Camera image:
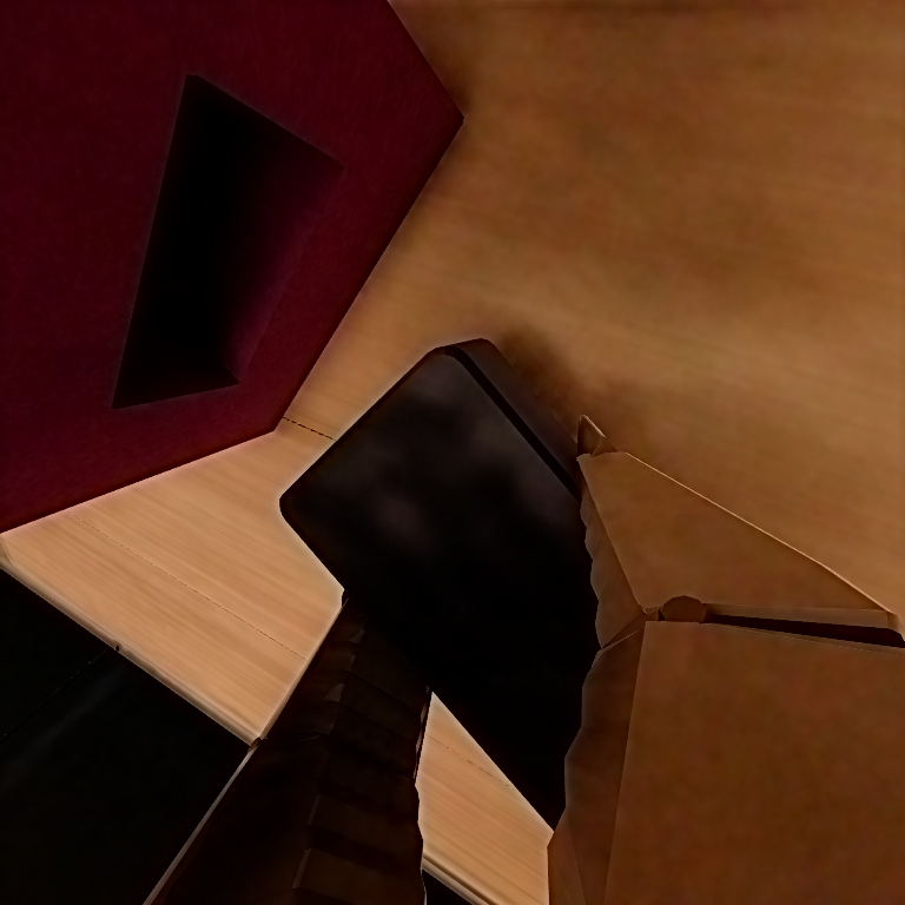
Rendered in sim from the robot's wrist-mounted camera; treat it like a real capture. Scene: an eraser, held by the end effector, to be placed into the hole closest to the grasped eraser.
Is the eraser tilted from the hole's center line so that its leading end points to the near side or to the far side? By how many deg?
4° to the near side
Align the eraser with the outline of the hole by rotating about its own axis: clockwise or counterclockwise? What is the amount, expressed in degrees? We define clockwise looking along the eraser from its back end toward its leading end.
1° counterclockwise
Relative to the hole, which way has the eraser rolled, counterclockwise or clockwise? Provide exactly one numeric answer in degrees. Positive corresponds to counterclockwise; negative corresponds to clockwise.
-1
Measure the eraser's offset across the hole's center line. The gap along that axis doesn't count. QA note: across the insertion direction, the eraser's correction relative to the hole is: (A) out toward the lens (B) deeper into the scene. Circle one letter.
A
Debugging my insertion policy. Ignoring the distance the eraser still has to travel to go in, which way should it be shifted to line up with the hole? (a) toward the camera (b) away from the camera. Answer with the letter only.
a
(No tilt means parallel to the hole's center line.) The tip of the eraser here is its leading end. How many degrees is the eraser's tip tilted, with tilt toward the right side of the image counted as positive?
3°
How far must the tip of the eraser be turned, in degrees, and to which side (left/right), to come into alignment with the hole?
3 degrees, left
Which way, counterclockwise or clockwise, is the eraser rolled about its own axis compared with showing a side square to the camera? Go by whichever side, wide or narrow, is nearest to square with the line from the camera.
Counterclockwise
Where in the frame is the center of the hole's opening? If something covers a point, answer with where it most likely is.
(224, 291)
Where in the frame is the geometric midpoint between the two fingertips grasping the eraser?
(492, 541)
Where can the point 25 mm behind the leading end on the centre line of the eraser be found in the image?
(443, 501)
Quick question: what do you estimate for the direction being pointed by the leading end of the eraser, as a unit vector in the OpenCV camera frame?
[-0.63, -0.77, -0.09]
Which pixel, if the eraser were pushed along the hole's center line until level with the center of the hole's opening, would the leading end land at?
(253, 291)
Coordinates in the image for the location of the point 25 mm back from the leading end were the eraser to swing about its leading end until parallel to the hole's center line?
(448, 498)
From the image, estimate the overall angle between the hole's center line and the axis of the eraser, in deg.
6
